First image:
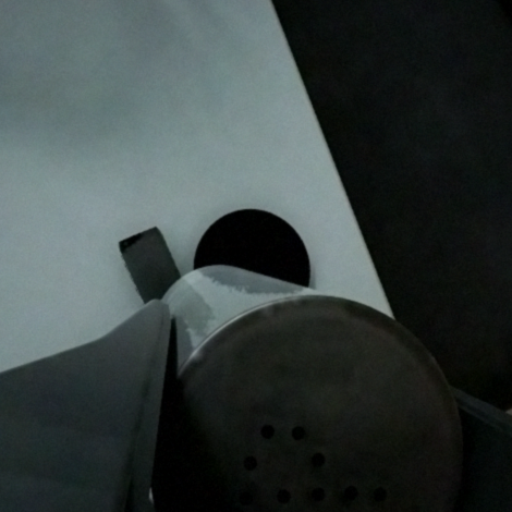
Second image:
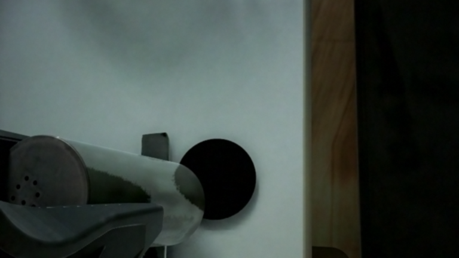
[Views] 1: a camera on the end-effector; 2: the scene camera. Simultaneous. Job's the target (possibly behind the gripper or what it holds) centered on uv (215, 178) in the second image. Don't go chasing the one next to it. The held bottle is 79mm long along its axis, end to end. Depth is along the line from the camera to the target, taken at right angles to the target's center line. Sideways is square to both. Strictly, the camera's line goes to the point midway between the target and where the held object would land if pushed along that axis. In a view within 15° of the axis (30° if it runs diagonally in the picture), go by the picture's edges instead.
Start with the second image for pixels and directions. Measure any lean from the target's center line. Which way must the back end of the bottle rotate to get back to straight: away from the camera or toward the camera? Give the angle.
Toward the camera, 6°

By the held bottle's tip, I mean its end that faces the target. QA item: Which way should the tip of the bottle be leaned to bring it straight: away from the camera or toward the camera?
The tip should be leaned 6° away from the camera.

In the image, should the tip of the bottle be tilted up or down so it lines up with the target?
down

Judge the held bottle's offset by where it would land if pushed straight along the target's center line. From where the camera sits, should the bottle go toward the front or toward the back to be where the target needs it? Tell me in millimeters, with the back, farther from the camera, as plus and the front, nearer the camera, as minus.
-9.7 mm

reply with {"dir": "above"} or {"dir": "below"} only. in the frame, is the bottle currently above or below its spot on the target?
{"dir": "below"}

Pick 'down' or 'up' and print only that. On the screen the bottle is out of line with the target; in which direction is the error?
down

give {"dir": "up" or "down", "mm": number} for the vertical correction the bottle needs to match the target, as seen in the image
{"dir": "up", "mm": 17.6}
